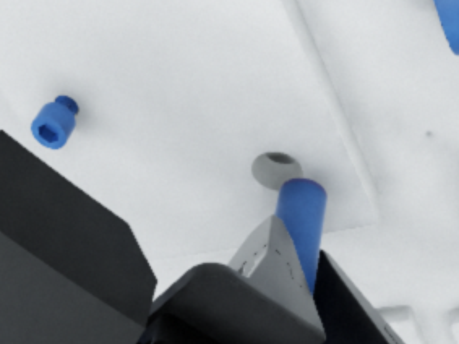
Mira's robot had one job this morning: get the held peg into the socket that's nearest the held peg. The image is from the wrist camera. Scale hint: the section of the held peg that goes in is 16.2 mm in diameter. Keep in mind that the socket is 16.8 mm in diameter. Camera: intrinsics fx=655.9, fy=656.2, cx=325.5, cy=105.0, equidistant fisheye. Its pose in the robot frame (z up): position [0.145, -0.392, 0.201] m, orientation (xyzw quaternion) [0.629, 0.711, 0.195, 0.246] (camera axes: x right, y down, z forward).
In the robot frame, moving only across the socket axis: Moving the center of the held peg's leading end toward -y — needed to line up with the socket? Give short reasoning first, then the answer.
Move to the right ≈ -9.9 mm, along [0.10, 0.99, 0.00]
Move further from the camera ≈ -5.8 mm, along [0.99, -0.10, 0.00]
y: -9.9 × 0.99 + -5.8 × -0.1 = -9.2 mm
Final answer: Yes
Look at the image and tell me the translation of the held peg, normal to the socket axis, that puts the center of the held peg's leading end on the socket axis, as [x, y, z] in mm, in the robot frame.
[-6.8, -9.2, 0.0]
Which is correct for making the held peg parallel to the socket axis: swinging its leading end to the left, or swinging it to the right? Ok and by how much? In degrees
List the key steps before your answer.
Leading end at (303, 195)
20 mm back along its center line: (294, 239)
If it were straight, that would be at (294, 240)
The difference has a component of 0.8 px to the left
At about 3.29 px/mm, that's 0.8 / 3.29 = 0.2 mm
Its back end leans asin(0.2 / 20) = 1° that way, so its leading end points to the right
Final answer: 1° left
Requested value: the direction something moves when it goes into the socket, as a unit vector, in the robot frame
[0.00, 0.00, -1.00]
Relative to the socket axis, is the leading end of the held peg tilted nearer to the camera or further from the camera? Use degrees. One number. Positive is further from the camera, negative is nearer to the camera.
1
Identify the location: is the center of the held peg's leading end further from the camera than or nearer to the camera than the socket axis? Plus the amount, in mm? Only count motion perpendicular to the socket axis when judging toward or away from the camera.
5.8 mm further
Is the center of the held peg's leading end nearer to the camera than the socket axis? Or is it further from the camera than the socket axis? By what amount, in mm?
5.8 mm further
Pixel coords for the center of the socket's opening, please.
(277, 172)
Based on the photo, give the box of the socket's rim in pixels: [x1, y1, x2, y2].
[251, 152, 302, 191]
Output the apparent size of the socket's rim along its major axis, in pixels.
52
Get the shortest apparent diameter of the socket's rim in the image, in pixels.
38
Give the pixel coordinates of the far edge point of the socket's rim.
(273, 190)
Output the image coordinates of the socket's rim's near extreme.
(280, 152)
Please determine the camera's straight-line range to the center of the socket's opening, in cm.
21.2 cm
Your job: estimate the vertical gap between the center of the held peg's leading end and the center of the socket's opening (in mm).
1.9
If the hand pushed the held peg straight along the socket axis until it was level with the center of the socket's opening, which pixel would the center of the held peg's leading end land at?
(304, 191)
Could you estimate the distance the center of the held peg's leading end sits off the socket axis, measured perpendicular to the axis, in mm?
11.5
